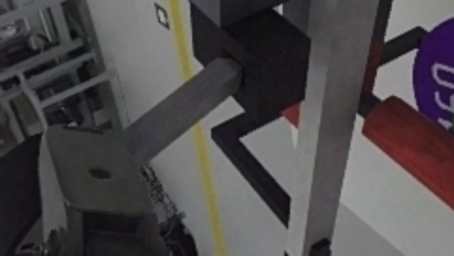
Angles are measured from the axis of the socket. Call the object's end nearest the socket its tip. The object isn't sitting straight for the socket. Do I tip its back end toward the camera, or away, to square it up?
Away
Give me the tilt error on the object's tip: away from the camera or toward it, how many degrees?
Away from the camera, 2°
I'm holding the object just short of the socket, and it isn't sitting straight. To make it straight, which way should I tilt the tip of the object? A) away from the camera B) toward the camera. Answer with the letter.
B
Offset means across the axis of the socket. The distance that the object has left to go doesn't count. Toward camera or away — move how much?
9 mm away from the camera.
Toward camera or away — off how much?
9 mm toward the camera.
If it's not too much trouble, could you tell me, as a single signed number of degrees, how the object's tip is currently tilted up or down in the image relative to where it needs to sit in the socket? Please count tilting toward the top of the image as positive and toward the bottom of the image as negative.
+12°
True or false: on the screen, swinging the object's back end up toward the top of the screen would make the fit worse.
False
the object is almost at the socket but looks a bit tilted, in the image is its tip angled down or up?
its tip is angled up.
